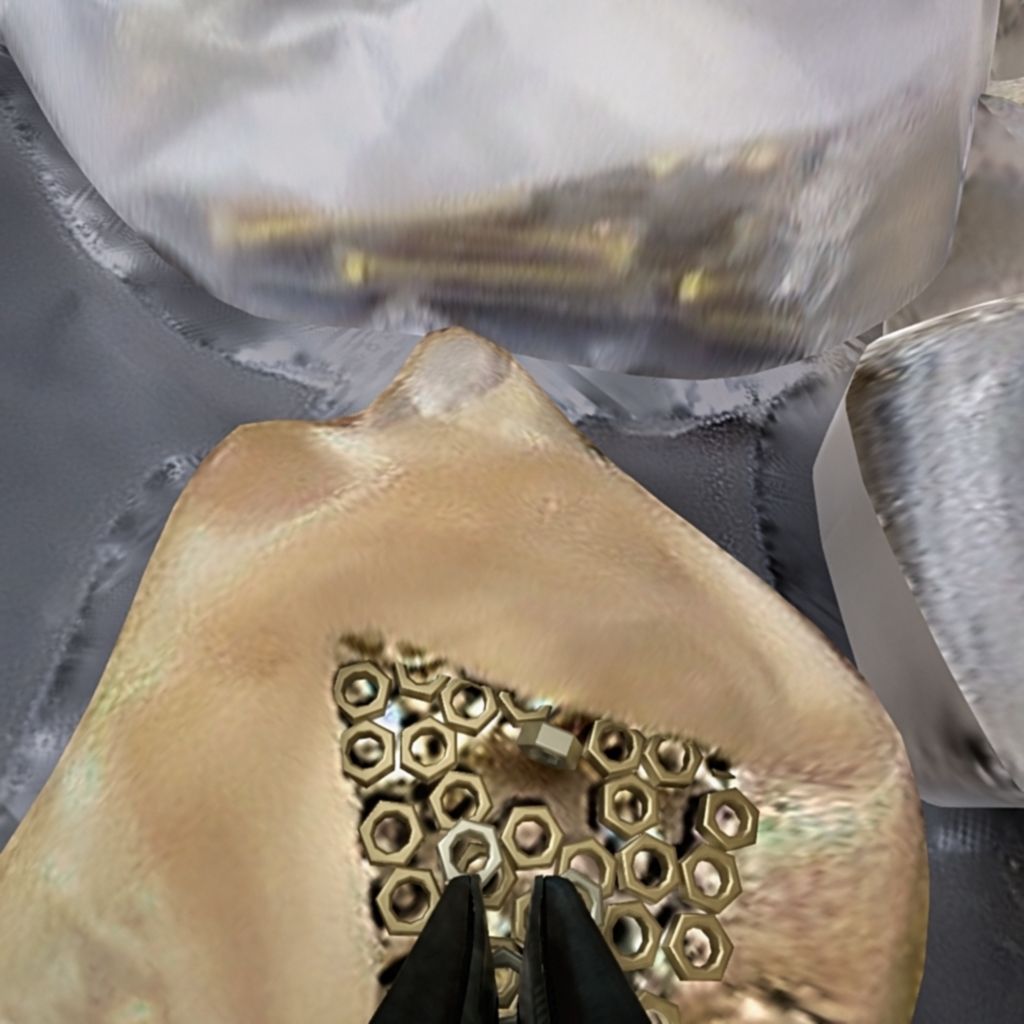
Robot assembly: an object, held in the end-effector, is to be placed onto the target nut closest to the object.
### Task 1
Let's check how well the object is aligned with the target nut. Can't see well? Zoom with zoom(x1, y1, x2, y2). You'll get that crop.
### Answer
zoom(390, 854, 560, 1024)
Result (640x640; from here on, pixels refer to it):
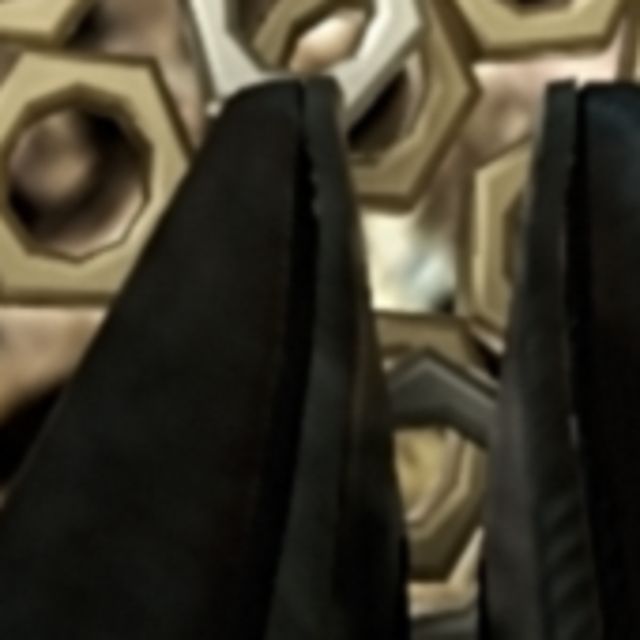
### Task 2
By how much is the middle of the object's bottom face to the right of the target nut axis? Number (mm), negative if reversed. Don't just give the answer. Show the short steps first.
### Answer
Leading end at [428, 509], target nut at [390, 443]
Gap along the axis ≈ 10.2 mm
Pushed straight on, it lands at [386, 503]
Its miss has a component of 2.9 px to the left
Scale that way ≈ 29.88 px/mm
Offset = 2.9 / 29.88 = 0.1 mm
Answer: -0.1
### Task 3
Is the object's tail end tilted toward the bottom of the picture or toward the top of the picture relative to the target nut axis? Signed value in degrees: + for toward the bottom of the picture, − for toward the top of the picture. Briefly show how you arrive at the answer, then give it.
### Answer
Leading end at [428, 509]
10 mm back along its center line: [427, 542]
If it were straight, that would be at [478, 515]
The difference has a component of 26.7 px toward the bottom of the picture
At about 42.07 px/mm, that's 26.7 / 42.07 = 0.6 mm
Its tail end leans asin(0.6 / 10) = 3° that way, so its leading end points toward the top of the picture
Answer: 3
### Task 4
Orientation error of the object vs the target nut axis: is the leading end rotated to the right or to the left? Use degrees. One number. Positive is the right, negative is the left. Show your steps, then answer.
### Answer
Leading end at [428, 509]
10 mm back along its center line: [427, 542]
If it were straight, that would be at [478, 515]
The difference has a component of 50.7 px to the left
At about 36.07 px/mm, that's 50.7 / 36.07 = 1.4 mm
Its tail end leans asin(1.4 / 10) = 8° that way, so its leading end points to the right
Answer: 8
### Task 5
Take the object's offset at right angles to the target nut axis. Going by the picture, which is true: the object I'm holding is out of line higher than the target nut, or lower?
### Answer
lower
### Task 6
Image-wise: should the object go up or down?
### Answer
Up
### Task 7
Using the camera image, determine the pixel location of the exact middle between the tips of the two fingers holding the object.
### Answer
[424, 283]
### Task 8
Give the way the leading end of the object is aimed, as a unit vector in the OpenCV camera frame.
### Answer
[0.00, 0.43, 0.91]
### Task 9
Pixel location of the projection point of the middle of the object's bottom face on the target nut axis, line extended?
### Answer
[432, 443]
